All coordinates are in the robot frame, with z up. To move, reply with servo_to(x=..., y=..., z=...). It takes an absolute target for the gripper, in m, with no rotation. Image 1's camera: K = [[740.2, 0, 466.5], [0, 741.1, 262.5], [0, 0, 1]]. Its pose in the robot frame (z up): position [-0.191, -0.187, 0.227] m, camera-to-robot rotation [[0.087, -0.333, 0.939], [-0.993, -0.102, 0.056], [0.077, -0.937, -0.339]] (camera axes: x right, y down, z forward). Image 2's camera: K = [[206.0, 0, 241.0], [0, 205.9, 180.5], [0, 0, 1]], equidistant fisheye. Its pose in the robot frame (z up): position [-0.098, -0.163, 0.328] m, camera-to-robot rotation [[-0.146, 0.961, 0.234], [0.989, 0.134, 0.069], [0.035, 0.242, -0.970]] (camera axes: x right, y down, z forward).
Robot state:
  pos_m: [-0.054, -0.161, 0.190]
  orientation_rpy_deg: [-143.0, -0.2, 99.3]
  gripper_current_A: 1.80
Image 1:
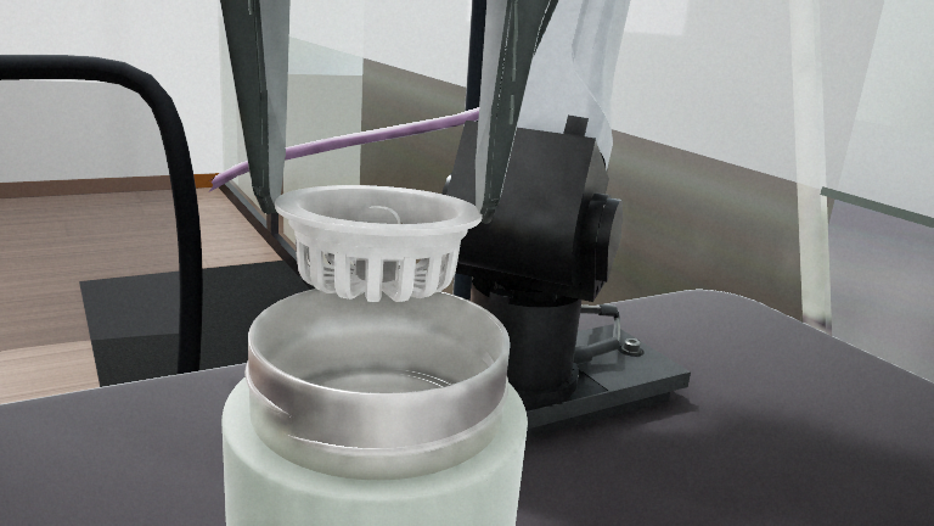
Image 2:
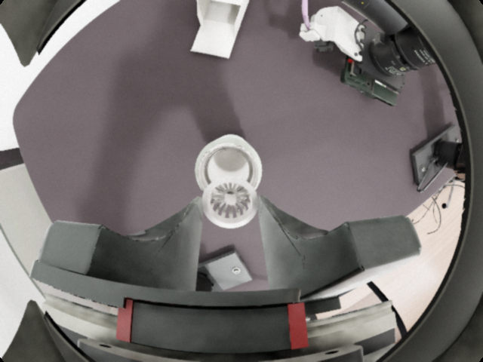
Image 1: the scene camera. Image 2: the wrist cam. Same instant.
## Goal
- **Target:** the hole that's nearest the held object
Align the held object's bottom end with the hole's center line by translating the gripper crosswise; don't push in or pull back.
servo_to(x=-0.069, y=-0.165, z=0.190)
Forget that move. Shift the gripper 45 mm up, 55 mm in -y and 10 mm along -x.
servo_to(x=-0.064, y=-0.216, z=0.235)
